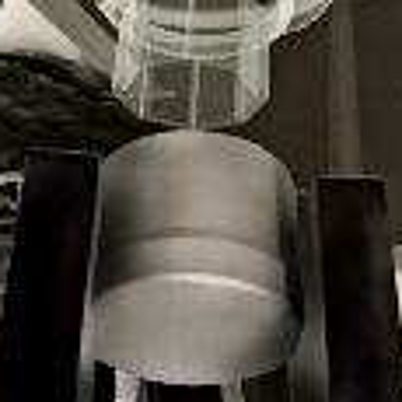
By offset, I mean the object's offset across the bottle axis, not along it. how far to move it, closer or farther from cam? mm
closer, 4.6 mm
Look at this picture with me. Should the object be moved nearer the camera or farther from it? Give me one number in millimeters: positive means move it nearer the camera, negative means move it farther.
+4.6 mm
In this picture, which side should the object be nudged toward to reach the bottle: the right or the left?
It should be nudged toward the left.
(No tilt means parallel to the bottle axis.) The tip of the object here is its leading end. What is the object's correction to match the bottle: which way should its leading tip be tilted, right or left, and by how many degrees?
Right, 1.8 degrees
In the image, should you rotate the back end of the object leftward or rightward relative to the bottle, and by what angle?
Leftward, 1.8°
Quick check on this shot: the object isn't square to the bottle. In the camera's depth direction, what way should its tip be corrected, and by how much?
Toward the camera, 14.9°
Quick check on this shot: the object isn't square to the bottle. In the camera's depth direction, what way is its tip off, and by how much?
Away from the camera, 14.9°
